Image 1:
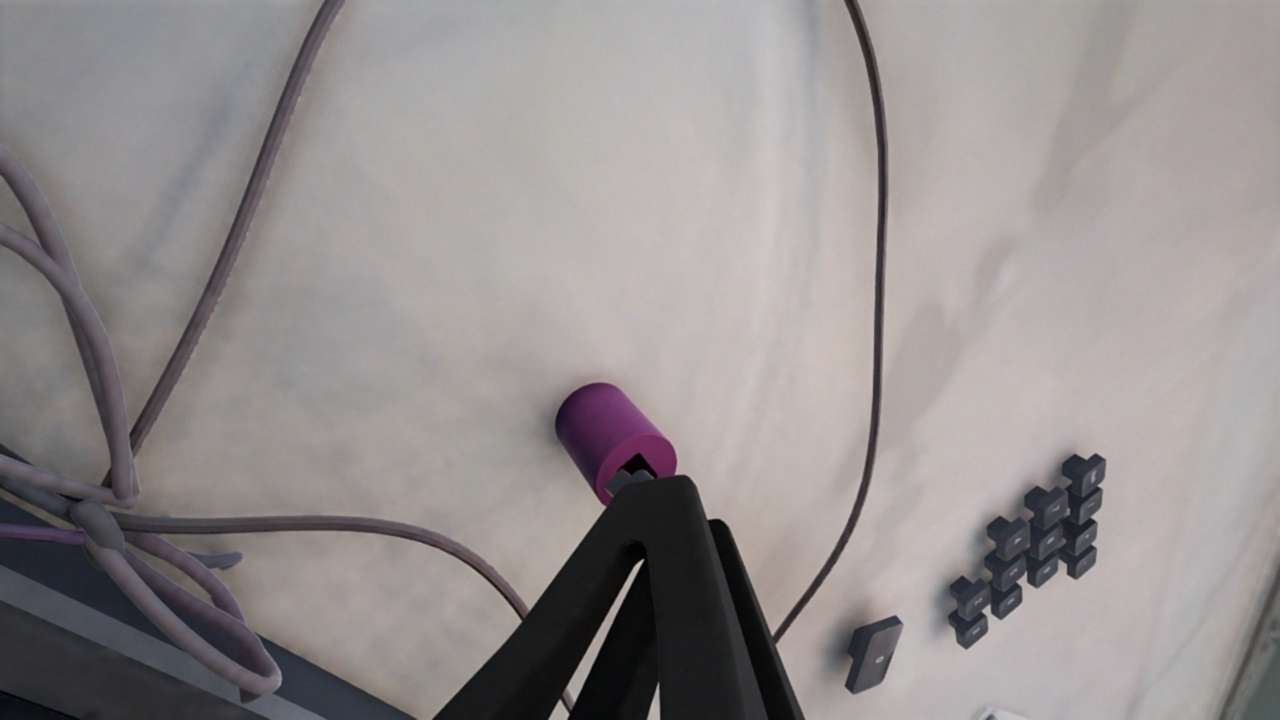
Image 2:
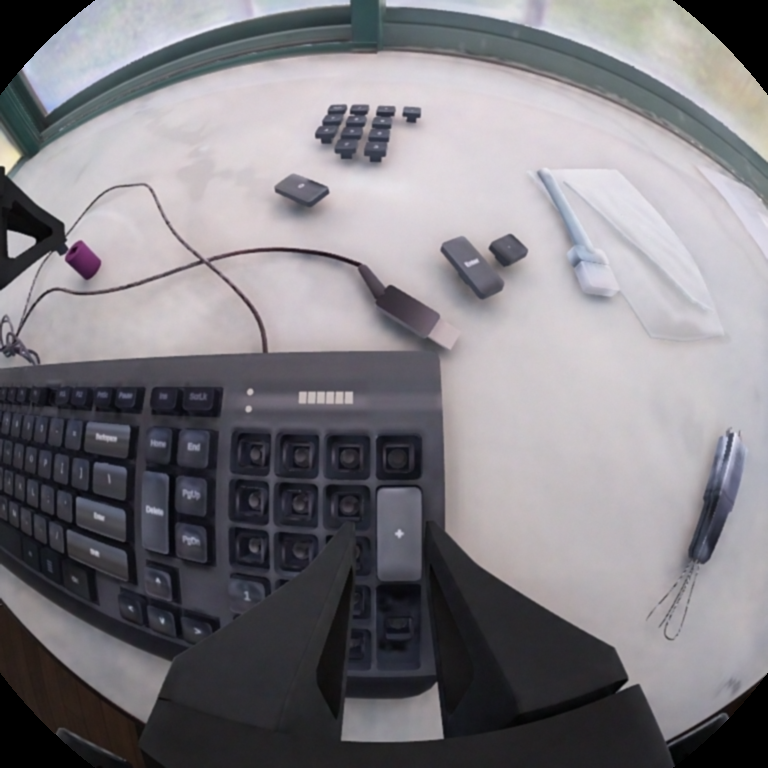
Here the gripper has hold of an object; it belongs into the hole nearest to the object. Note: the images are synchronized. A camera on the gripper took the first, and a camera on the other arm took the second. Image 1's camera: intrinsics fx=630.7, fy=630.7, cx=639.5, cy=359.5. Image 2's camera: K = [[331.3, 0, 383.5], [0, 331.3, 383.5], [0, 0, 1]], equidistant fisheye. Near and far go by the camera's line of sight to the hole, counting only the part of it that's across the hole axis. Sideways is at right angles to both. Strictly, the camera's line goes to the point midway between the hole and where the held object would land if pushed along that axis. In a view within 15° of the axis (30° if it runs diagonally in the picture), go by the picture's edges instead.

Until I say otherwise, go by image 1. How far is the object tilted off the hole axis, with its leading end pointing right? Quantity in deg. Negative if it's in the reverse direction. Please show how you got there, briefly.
Leading end at [622, 488]
10 mm back along its center line: [649, 511]
If it were straight, that would be at [643, 516]
The difference has a component of 7.8 px right
At about 5.11 px/mm, that's 7.8 / 5.11 = 1.5 mm
Its back end leans asin(1.5 / 10) = 9° that way, so its leading end points left
=> -9
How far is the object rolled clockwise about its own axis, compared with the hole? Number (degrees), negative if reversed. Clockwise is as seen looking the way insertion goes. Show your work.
Across its leading end, its midline runs from [613, 498] to [631, 478]
Matched to the hole, that would run from [613, 498] to [631, 479]
So it's rolled about 1° counterclockwise
=> -1
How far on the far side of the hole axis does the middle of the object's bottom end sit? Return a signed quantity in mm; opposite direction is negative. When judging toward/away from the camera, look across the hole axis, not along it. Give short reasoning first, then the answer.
Image 1: leading end at [622, 488], hole at [637, 474]
Image 2: leading end at [64, 252], hole at [73, 250]
Let g be the gap along the axis, d the offset away from image 1's camera, and s the offset to the right in image 1
s ≈ -4.3 mm
In image 1 it looks 0.3 mm out along the axis: 0.69 g + 0.73 d + 0.02 s = 0.3
In image 2 it looks 5.0 mm out along the axis: 0.92 g - 0.33 d + 0.2 s = 5.0
Solving: g = 4.9 mm, d = -4.1 mm
=> -4.1
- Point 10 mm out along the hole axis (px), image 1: [658, 500]
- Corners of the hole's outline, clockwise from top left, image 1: [614, 471], [639, 451], [659, 476], [636, 496]
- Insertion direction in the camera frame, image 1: [-0.44, -0.40, 0.81]
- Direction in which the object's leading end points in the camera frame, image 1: [-0.55, -0.29, 0.78]
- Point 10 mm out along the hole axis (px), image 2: [66, 242]
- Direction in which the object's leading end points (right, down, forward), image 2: [0.01, 0.46, 0.89]
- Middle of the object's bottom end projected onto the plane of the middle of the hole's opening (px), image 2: [68, 256]
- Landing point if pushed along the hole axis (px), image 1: [613, 475]
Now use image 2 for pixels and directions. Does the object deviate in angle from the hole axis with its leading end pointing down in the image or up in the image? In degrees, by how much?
7 degrees down
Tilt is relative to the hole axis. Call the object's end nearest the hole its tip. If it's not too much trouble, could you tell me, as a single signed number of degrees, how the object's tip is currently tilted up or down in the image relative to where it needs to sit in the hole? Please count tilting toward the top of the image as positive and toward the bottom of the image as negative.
-7°
